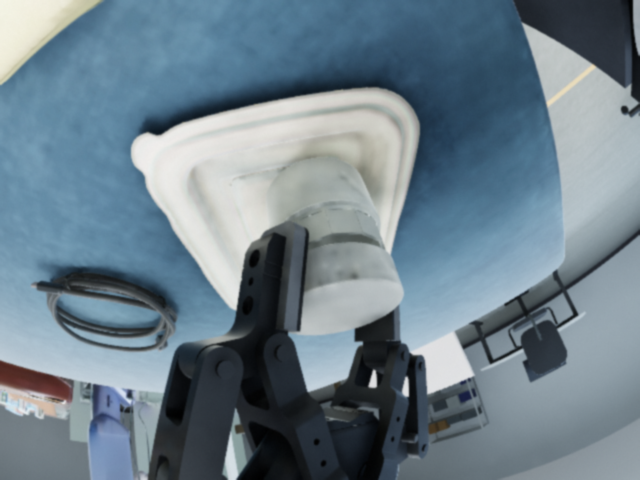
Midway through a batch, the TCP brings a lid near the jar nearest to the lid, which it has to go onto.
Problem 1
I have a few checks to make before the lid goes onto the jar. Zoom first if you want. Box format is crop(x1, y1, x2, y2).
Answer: crop(230, 160, 470, 400)
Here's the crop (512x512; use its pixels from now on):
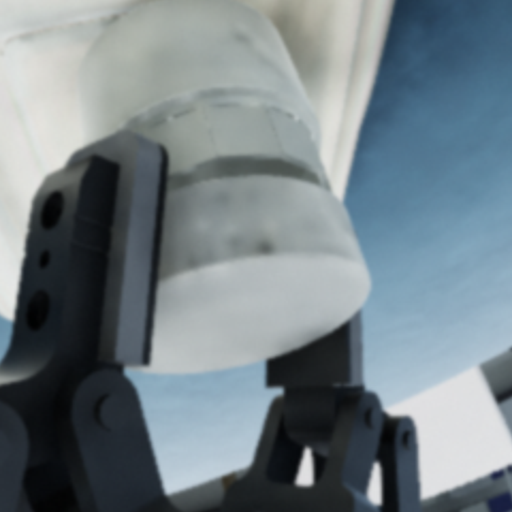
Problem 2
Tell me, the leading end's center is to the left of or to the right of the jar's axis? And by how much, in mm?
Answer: left, 2.5 mm
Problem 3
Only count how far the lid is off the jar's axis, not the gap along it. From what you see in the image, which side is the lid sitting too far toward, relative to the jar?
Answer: The left
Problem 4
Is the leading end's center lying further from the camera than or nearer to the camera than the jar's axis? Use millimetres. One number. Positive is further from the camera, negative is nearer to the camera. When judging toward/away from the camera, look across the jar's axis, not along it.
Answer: 0.4
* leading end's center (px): (217, 253)
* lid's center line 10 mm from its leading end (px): (227, 298)
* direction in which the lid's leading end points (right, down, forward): [-0.18, -0.80, 0.57]
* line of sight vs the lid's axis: 63°
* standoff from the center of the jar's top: 5.2 mm
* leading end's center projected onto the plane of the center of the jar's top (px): (211, 231)
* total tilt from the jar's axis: 2°
